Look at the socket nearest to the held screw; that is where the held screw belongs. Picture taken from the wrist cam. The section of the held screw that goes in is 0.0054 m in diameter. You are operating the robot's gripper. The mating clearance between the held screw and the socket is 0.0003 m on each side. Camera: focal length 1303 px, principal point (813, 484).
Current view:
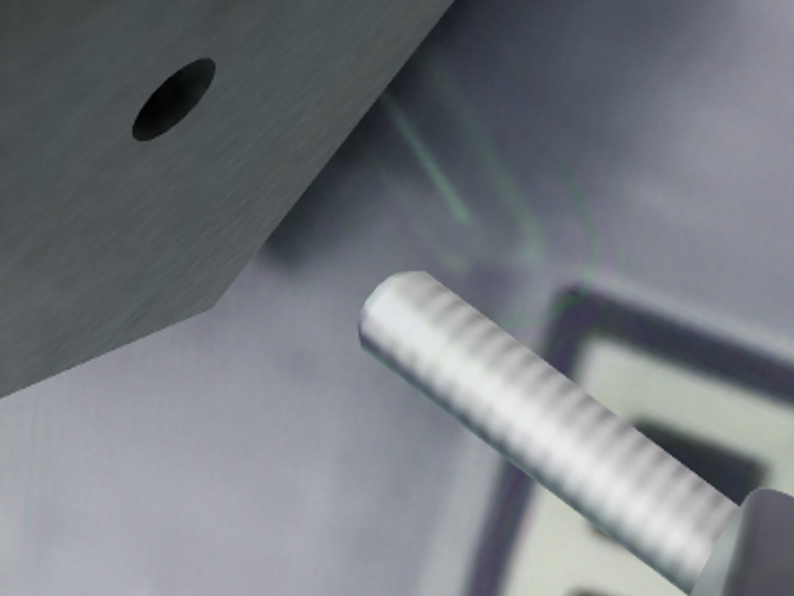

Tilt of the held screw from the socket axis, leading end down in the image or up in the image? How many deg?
down, 4°
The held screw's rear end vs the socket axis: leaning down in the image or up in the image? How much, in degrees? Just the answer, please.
up, 4°
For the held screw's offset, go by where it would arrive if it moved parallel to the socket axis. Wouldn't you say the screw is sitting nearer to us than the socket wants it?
Yes
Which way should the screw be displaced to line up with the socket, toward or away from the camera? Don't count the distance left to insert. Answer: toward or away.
away
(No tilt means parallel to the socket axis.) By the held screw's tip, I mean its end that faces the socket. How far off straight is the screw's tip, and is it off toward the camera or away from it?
15°, away from the camera
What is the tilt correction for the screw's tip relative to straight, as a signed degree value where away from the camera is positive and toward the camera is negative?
-15°
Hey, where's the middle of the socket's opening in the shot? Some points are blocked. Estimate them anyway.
(174, 100)
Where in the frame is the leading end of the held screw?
(383, 303)
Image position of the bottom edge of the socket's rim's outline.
(135, 140)
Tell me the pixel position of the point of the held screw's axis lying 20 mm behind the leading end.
(675, 522)
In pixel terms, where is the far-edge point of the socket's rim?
(188, 113)
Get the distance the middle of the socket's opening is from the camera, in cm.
8.3 cm
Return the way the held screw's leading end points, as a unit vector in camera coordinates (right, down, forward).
[-0.80, -0.60, 0.06]
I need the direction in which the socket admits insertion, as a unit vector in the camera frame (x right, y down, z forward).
[-0.72, -0.66, -0.19]
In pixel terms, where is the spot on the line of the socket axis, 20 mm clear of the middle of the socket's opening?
(456, 347)
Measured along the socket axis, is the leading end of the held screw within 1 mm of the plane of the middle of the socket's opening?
no
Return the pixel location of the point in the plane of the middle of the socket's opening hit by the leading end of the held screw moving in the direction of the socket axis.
(144, 93)
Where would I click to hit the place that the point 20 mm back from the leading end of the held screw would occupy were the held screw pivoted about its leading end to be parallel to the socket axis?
(657, 543)
